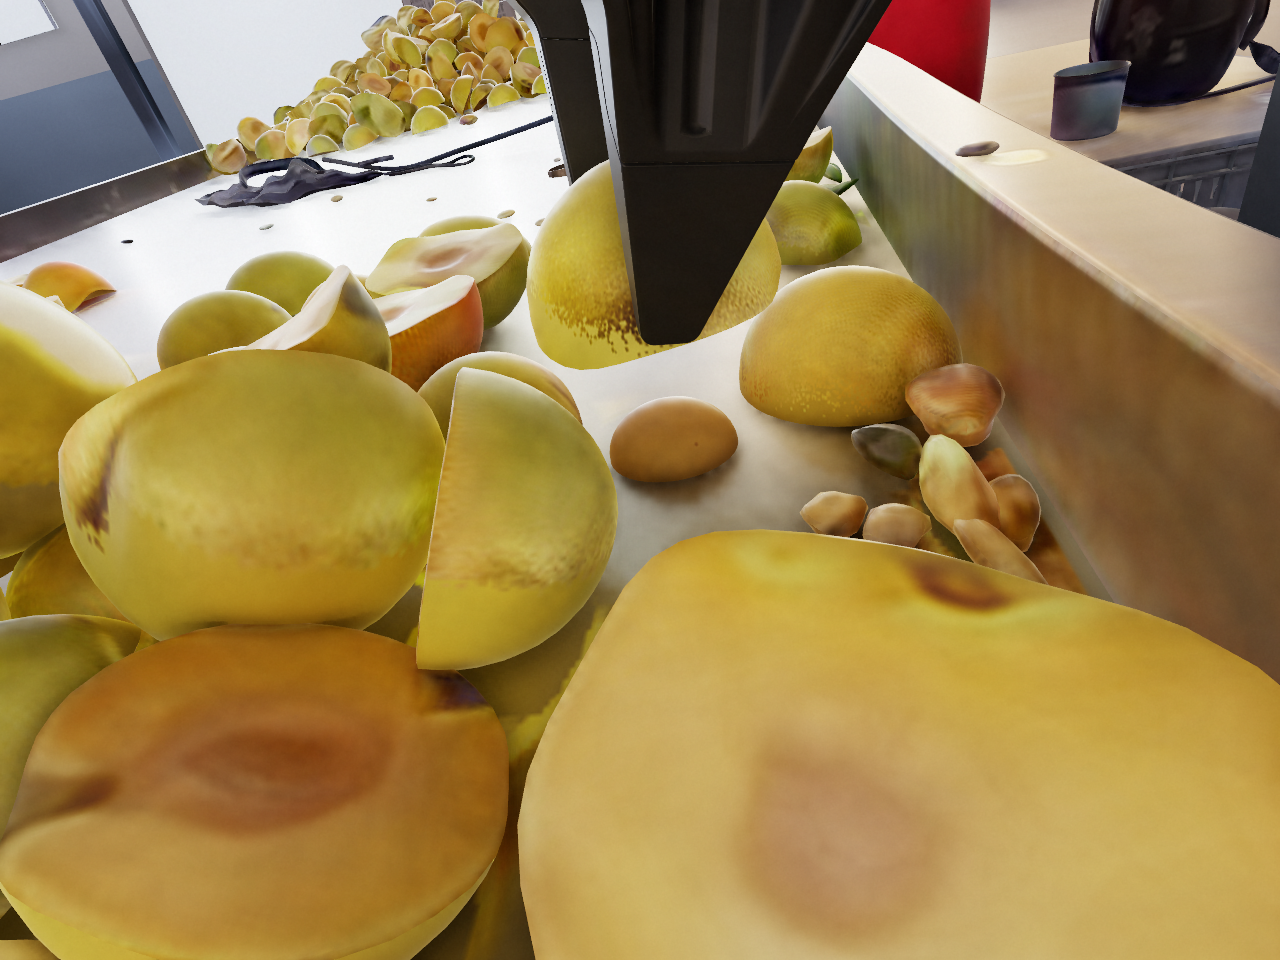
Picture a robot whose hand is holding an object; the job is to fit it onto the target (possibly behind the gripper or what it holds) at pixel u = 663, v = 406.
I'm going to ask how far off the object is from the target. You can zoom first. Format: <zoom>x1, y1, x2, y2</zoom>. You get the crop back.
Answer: <zoom>490, 200, 840, 550</zoom>
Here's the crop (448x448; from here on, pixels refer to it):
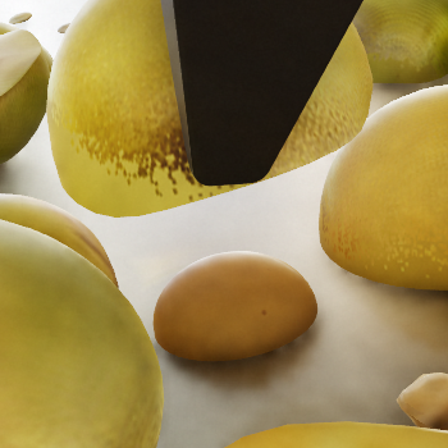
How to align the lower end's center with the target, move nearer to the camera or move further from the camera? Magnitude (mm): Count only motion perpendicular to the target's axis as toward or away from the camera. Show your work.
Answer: Lower end at [211, 131], target at [221, 263]
Gap along the axis ≈ 28.4 mm
Pushed straight on, it lands at [238, 266]
Its miss has a component of 6.4 px nearer to the camera
Scale that way ≈ 2.41 px/mm
Offset = 6.4 / 2.41 = 2.7 mm
So: further, 2.7 mm
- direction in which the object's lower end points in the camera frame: [0.27, 0.79, 0.55]
